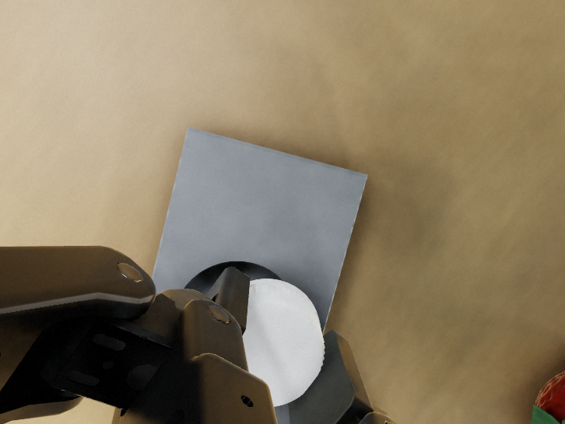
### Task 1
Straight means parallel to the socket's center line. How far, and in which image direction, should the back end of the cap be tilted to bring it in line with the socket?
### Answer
3.1° to the right

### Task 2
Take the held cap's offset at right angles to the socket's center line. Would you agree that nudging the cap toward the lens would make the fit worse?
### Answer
No

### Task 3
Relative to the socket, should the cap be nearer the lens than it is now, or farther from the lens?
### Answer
Nearer

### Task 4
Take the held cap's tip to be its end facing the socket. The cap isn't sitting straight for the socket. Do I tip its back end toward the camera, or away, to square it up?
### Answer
Toward

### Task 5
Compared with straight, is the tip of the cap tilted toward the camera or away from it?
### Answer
The tip is tilted 2.0° toward the camera.

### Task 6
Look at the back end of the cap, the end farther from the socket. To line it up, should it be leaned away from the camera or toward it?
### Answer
Toward it

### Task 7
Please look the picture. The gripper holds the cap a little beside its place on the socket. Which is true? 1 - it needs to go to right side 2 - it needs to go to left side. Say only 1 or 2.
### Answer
2

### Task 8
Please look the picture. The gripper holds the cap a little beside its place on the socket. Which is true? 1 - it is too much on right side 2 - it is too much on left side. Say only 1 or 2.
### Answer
1

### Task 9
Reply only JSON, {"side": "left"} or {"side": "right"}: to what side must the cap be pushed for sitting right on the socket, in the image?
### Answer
{"side": "left"}
